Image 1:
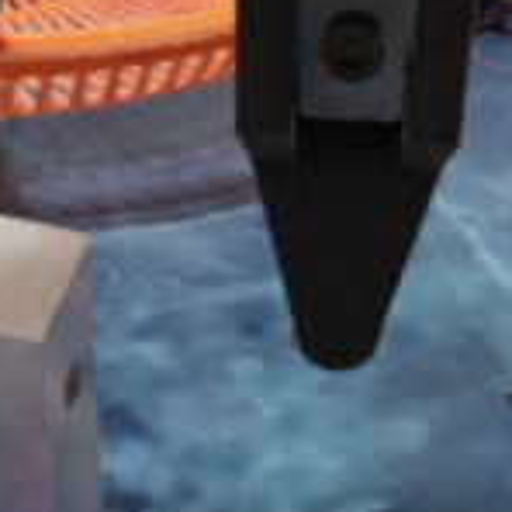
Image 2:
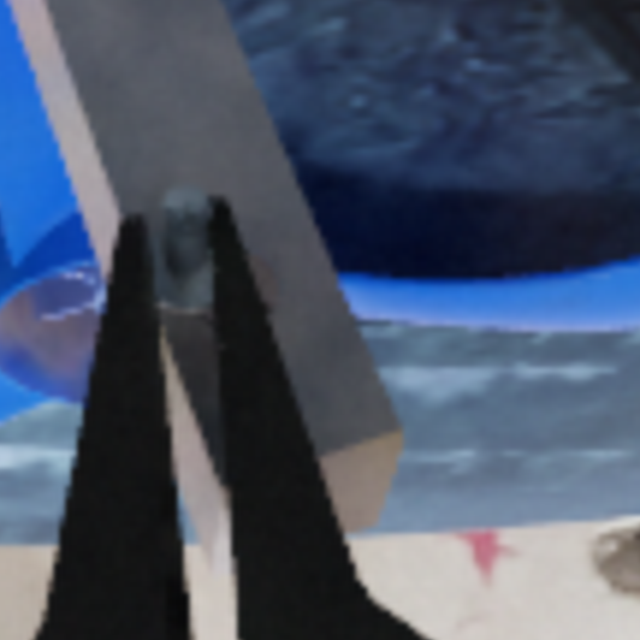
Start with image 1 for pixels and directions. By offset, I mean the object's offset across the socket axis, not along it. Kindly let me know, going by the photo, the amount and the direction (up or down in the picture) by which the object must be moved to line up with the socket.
Down, 11 mm

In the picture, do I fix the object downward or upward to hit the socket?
Fix it downward in the picture.

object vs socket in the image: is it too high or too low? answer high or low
high

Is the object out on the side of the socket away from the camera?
No

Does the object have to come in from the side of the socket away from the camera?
No
